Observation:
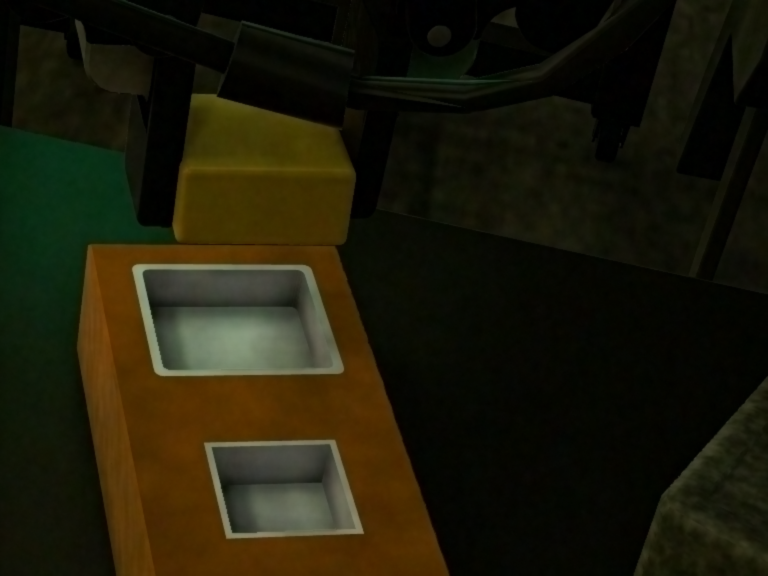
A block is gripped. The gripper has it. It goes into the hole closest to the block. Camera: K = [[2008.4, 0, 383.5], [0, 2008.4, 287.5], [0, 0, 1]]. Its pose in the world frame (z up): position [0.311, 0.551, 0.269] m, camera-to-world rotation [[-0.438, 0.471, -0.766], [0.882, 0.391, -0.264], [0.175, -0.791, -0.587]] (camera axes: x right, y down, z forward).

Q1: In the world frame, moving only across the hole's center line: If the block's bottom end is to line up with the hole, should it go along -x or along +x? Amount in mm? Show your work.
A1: Move right ≈ 1.1 mm, along [-0.41, 0.91, 0.00]
Move farther from the camera ≈ -1.5 mm, along [-0.91, -0.41, 0.00]
x: 1.1 × -0.41 + -1.5 × -0.91 = 0.9 mm
Answer: +x, 0.9 mm

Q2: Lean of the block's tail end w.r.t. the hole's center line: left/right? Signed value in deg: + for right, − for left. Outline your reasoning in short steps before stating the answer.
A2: Leading end at (249, 204)
10 mm back along its center line: (255, 159)
If it were straight, that would be at (256, 161)
The difference has a component of 1.8 px left
At about 5.38 px/mm, that's 1.8 / 5.38 = 0.3 mm
Its tail end leans asin(0.3 / 10) = 2° that way, so its leading end points right
Answer: -2

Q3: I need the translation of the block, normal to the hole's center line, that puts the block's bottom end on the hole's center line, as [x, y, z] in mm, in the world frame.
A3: [0.9, 1.6, 0.0]

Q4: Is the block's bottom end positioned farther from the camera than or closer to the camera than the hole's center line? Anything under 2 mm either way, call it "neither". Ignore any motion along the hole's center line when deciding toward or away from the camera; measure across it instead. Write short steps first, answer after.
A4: Leading end at (249, 204), hole at (236, 317)
Gap along the axis ≈ 26.0 mm
Pushed straight in, it lands at (231, 312)
Its miss has a component of 4.6 px farther from the camera
Scale that way ≈ 3.1 px/mm
Offset = 4.6 / 3.1 = 1.5 mm
Answer: neither

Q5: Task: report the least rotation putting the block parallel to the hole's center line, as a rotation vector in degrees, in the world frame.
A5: [-3, 3, 0]

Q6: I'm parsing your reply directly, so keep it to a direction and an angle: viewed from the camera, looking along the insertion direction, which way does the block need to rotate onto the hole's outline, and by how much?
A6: counterclockwise 2°

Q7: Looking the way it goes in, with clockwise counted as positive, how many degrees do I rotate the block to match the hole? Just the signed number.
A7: -2

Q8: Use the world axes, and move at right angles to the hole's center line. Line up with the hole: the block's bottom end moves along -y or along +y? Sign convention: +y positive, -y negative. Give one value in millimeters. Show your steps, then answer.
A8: Move right ≈ 1.1 mm, along [-0.41, 0.91, 0.00]
Move farther from the camera ≈ -1.5 mm, along [-0.91, -0.41, 0.00]
y: 1.1 × 0.91 + -1.5 × -0.41 = 1.6 mm
Answer: 1.6

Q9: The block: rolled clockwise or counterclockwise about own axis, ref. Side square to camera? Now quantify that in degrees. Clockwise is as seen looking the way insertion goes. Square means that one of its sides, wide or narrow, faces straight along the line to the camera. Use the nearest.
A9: Counterclockwise, 12 degrees

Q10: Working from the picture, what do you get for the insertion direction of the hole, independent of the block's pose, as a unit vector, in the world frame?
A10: [0.00, 0.00, -1.00]

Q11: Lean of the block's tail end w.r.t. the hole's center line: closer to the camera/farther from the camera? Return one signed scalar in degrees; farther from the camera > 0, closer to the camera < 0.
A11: 4

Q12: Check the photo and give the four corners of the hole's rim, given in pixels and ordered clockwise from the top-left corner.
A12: (141, 269), (303, 269), (334, 368), (163, 370)

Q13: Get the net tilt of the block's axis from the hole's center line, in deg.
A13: 4 degrees
